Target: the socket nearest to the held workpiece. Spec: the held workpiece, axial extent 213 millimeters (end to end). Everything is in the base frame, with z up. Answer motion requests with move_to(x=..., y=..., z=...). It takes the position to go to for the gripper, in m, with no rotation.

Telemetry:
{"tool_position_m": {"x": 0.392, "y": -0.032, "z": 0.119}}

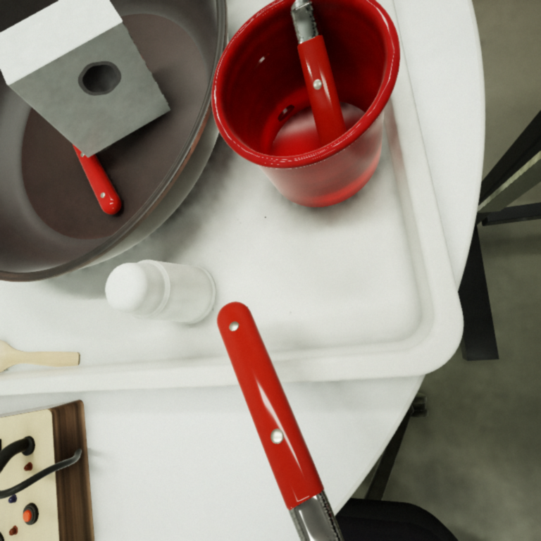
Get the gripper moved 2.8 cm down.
move_to(x=0.392, y=-0.032, z=0.091)
